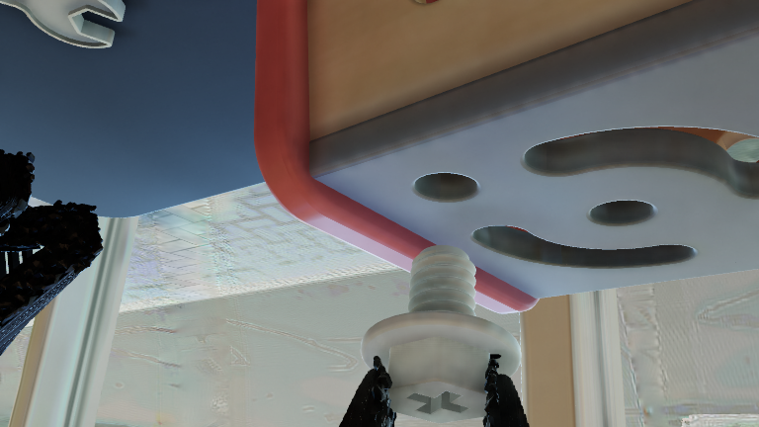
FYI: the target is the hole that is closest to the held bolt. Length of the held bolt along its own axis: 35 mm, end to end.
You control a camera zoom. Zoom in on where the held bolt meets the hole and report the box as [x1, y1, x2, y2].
[320, 77, 670, 427]
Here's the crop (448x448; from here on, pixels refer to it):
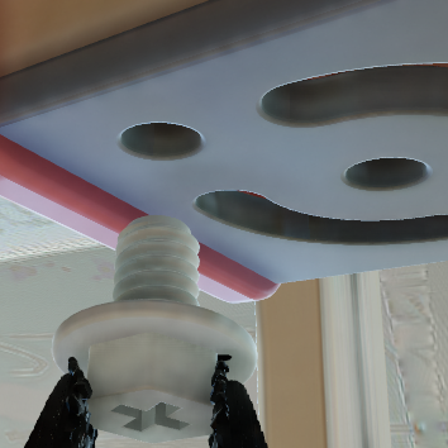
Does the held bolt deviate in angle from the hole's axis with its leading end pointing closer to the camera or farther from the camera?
farther
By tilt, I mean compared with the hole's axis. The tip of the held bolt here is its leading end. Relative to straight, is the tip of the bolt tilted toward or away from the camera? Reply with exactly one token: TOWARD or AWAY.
AWAY
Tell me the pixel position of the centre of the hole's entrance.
[160, 141]
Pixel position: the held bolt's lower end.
[156, 234]
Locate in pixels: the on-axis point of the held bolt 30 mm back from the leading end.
[149, 387]
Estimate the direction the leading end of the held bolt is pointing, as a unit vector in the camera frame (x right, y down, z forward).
[0.09, -0.79, 0.60]
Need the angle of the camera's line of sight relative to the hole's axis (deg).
65.3 deg
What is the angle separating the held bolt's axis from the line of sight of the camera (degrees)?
56.4 deg
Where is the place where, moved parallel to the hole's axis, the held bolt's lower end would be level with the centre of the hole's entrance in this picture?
[158, 141]
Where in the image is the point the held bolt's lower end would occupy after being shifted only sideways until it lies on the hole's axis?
[158, 234]
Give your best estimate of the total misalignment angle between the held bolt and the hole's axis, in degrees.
15.0 deg
